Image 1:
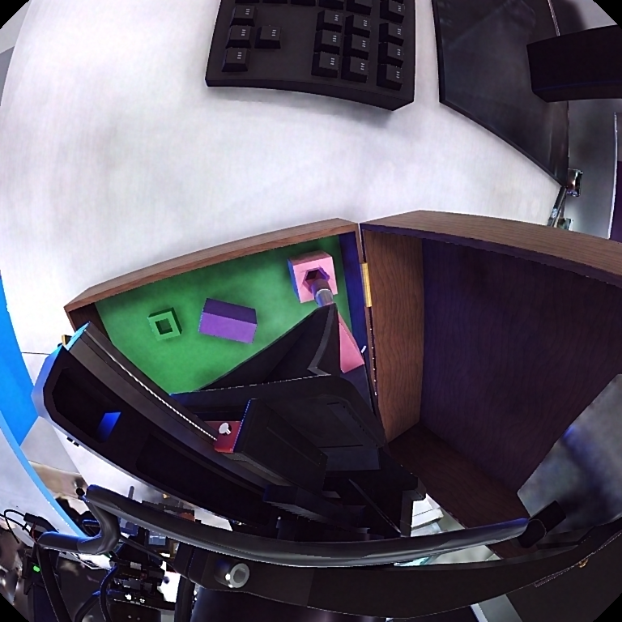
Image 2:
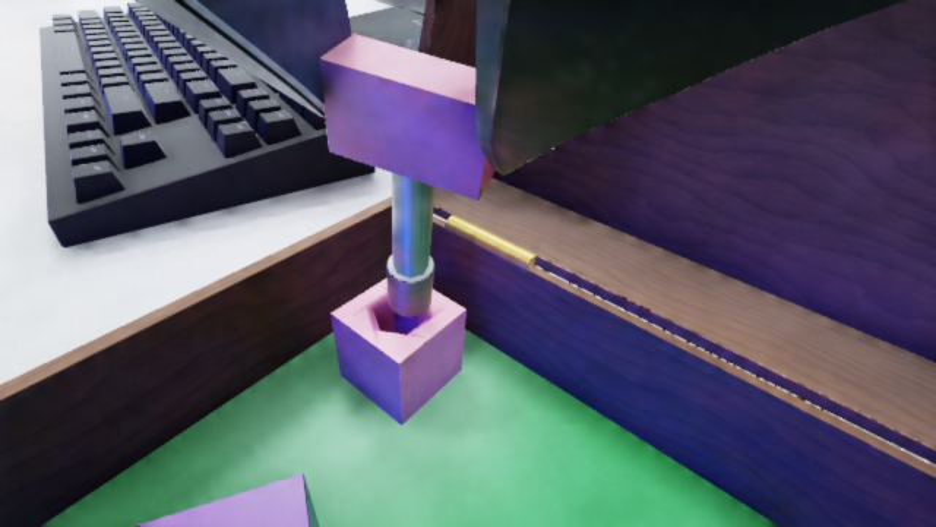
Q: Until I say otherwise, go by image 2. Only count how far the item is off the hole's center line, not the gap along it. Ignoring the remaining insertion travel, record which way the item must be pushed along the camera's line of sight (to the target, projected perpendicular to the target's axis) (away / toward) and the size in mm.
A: Away, 1.5 mm
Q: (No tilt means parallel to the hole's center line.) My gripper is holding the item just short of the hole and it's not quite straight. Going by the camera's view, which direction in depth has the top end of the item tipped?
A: Toward the camera
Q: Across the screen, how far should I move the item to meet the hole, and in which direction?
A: 2.7 mm to the left
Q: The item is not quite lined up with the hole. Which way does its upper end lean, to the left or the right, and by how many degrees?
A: To the right, 2°
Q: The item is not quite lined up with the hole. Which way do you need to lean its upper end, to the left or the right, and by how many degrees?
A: To the left, 2°
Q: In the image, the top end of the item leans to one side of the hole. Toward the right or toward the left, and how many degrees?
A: Toward the right, 2°
